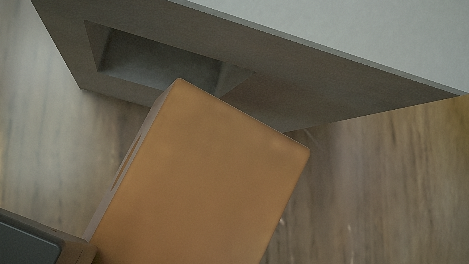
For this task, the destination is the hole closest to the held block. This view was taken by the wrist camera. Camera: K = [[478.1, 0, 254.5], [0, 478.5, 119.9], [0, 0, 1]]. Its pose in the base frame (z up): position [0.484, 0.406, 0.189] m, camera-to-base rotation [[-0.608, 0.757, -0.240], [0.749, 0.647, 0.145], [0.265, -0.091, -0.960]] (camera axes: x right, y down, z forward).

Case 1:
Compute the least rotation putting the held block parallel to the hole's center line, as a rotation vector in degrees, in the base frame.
[1, -2, 13]

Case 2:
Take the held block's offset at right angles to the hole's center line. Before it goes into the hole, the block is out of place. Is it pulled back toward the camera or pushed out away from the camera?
Pulled back

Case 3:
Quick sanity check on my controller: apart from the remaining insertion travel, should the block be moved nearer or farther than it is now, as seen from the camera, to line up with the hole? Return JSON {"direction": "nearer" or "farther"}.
{"direction": "farther"}

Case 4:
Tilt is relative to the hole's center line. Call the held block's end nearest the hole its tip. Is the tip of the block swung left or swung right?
It's swung right.

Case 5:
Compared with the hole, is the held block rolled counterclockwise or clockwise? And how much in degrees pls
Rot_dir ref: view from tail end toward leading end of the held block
2° clockwise

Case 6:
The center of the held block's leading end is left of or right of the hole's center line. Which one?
Right

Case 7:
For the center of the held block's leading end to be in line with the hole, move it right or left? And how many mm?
18.5 mm left

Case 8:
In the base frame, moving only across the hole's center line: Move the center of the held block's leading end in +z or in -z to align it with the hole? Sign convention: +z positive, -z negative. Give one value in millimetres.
-5.2

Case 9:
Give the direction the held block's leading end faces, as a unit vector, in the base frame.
[-0.97, -0.22, 0.04]

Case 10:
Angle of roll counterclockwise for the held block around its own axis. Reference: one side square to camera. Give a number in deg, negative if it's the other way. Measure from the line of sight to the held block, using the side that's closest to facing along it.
-10

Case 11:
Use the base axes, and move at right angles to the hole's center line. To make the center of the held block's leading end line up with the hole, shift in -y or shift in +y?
-y

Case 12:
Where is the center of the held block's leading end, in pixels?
(222, 118)

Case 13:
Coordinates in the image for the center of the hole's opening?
(162, 72)

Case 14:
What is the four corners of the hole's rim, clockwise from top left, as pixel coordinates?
(83, 19), (257, 71), (211, 104), (97, 72)

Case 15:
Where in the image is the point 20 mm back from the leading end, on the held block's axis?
(187, 186)

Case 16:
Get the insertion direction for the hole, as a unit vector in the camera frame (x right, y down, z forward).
[0.23, -0.96, 0.15]

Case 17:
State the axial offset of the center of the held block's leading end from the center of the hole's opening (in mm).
8.8

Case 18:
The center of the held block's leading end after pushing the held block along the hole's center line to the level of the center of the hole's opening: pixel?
(230, 87)
